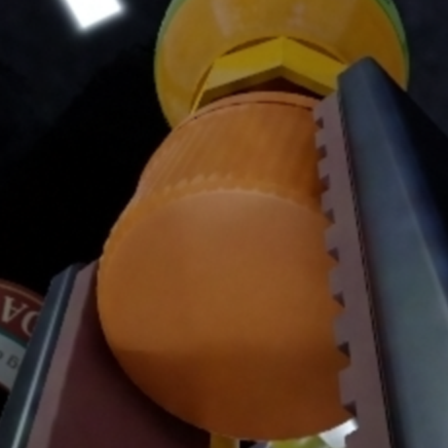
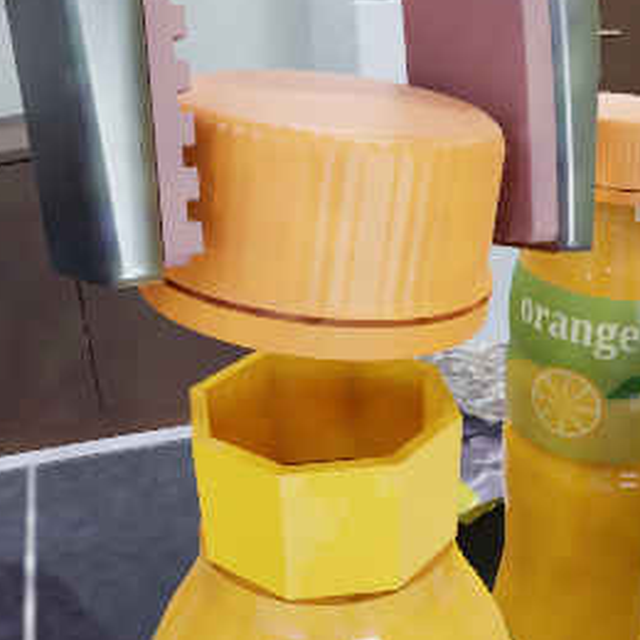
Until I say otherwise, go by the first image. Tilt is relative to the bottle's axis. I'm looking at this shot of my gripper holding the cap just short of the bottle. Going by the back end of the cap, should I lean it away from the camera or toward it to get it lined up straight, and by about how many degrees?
Toward the camera, 3°
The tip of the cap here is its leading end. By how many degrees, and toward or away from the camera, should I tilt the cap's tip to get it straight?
3 degrees, away from the camera.
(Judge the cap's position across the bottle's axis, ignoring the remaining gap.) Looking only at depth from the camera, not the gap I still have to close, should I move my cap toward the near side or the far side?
Toward the near side.
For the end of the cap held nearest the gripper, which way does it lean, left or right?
left
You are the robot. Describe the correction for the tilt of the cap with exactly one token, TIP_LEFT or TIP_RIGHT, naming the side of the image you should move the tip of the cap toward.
TIP_LEFT
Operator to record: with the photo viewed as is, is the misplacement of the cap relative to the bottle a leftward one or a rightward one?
Rightward
